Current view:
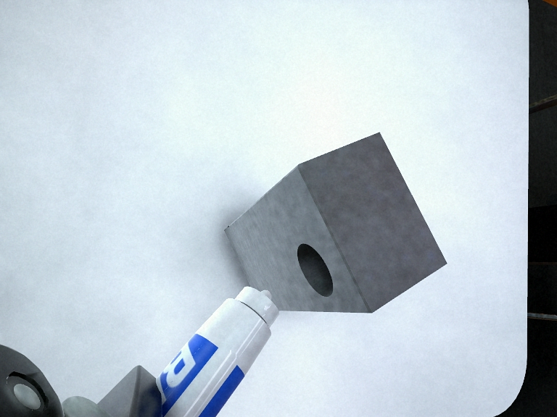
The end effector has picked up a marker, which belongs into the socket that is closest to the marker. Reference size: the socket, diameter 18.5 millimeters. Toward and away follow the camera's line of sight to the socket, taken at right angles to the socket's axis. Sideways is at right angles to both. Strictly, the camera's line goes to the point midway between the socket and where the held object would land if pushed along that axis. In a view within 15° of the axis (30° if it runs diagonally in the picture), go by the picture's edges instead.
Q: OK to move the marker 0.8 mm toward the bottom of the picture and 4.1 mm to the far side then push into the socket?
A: Not yet. Swing the marker's tail end 22° toward the top of the picture and 4° to the far side, pivoting on its leading end. Then make that move, and guide it straight in.

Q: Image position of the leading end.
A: [269, 291]

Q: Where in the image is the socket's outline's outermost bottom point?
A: [328, 296]

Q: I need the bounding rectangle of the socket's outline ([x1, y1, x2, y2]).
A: [297, 243, 333, 296]

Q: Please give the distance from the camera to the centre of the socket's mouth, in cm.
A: 12.3 cm

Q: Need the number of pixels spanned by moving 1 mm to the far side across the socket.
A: 1.3

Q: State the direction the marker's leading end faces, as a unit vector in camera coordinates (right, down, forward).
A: [0.58, -0.64, 0.50]

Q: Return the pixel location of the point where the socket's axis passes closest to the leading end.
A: [266, 296]

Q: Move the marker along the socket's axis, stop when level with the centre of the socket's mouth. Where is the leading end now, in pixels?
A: [317, 265]
